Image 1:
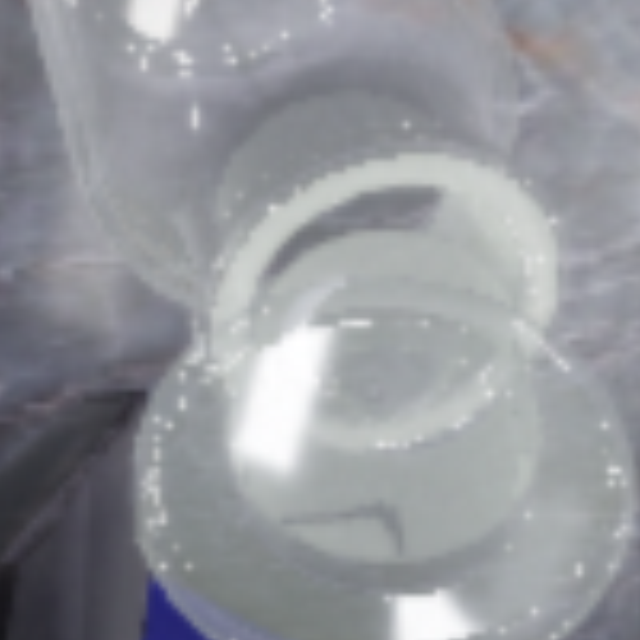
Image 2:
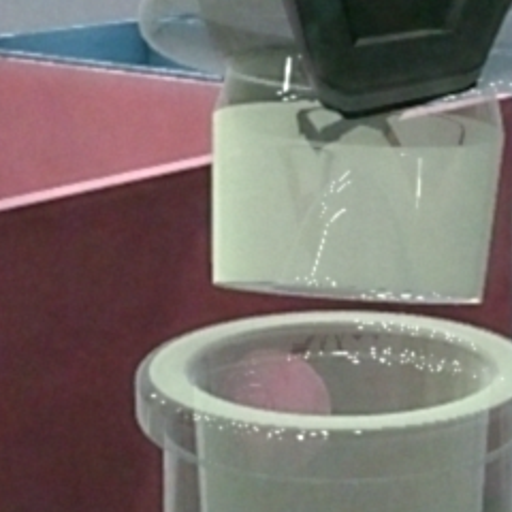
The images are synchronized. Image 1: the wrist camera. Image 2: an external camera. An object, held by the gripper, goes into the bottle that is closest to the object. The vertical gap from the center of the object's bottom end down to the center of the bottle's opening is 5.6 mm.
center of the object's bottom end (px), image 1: (387, 345)
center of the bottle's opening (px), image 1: (390, 309)
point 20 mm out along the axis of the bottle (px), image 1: (461, 455)
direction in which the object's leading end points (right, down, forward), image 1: [-0.01, -0.46, 0.89]
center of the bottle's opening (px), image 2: (342, 365)
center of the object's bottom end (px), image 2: (347, 292)
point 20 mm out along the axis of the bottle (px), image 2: (342, 126)
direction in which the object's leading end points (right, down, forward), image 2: [-0.06, 0.99, -0.11]
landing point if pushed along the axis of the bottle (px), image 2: (347, 358)
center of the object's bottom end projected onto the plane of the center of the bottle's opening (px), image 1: (369, 307)
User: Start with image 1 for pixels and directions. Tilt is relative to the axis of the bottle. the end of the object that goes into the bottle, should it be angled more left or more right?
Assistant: left
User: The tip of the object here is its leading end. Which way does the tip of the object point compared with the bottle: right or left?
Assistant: Right
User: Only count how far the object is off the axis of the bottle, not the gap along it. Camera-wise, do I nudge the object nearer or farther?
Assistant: farther
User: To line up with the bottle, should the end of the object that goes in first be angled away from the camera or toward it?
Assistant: toward
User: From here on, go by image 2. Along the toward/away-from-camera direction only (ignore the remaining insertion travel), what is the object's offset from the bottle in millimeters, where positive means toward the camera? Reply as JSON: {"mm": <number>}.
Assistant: {"mm": -2}
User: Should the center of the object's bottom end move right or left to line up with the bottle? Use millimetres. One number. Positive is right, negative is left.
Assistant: 0
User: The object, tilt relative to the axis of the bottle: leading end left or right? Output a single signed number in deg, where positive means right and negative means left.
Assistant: -4
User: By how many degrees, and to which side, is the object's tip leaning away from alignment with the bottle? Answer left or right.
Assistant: 4 degrees, left
